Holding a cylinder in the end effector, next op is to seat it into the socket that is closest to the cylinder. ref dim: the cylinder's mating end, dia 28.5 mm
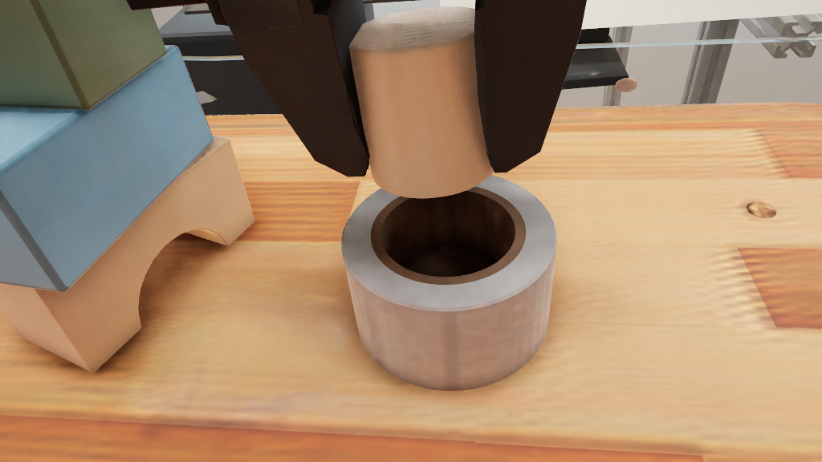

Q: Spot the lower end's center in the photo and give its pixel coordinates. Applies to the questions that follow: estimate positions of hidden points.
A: (434, 165)

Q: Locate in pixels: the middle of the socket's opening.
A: (447, 229)

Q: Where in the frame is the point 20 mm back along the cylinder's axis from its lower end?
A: (422, 79)

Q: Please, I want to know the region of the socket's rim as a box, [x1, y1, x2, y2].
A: [380, 189, 515, 276]

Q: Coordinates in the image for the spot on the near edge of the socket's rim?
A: (450, 276)

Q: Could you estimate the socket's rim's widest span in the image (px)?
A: 135 px

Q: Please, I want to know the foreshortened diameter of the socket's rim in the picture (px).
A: 87 px

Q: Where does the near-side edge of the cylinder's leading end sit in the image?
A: (435, 199)

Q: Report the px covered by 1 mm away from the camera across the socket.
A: 2.9

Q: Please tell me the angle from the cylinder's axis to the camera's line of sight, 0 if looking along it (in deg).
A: 61.8°

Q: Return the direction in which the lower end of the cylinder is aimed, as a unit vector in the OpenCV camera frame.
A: [0.14, 0.81, 0.56]

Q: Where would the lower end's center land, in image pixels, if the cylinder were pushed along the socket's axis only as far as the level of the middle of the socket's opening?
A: (437, 206)

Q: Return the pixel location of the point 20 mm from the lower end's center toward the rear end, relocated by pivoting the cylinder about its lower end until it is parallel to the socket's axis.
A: (429, 82)

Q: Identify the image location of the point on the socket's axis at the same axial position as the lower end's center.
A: (445, 187)

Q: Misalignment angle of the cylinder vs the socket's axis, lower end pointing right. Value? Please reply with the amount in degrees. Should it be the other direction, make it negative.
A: 3.8

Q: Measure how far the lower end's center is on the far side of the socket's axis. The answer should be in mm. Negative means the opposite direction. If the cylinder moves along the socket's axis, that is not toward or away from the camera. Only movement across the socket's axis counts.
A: 8

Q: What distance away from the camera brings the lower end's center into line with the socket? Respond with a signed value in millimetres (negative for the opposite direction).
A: -8

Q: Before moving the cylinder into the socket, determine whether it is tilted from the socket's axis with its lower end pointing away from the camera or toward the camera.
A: Toward

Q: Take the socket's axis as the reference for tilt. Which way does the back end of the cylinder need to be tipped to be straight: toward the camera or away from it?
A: The back end needs to be tipped toward the camera.
